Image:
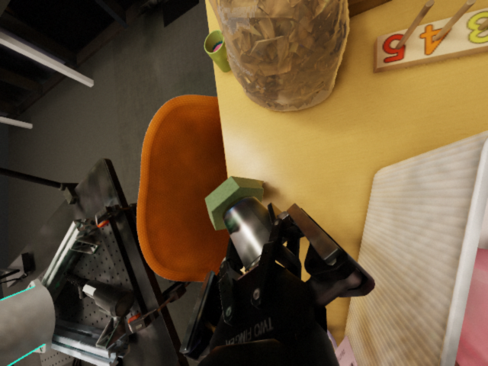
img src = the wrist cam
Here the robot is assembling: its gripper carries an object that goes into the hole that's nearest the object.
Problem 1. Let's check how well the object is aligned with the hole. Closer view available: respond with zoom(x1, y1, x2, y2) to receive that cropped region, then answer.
zoom(180, 150, 290, 260)
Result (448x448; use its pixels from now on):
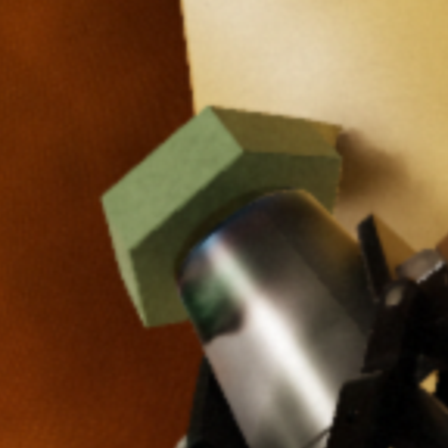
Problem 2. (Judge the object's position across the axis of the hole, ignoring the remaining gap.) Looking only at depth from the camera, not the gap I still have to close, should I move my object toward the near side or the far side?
Toward the far side.
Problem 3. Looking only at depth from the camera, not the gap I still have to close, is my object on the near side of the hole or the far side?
It's on the near side.
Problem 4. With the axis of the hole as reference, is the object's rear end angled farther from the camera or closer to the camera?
farther
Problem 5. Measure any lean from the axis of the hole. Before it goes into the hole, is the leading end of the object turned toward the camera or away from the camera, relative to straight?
toward
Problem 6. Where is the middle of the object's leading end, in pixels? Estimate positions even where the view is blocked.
[244, 242]
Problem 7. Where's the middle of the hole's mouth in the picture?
[244, 244]
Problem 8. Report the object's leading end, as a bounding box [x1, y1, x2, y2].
[173, 186, 309, 293]
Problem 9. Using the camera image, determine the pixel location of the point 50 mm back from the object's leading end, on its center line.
[338, 375]
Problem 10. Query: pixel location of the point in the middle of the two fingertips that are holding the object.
[306, 295]
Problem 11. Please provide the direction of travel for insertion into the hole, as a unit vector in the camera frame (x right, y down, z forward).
[-0.50, -0.60, 0.63]
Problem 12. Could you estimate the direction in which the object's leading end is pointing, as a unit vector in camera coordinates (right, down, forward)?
[-0.55, -0.68, 0.48]
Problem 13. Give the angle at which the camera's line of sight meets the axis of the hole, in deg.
59°
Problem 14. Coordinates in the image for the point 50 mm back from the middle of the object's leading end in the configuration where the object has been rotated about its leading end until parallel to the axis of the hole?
[332, 371]
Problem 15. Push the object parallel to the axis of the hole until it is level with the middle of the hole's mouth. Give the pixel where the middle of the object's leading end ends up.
[229, 219]
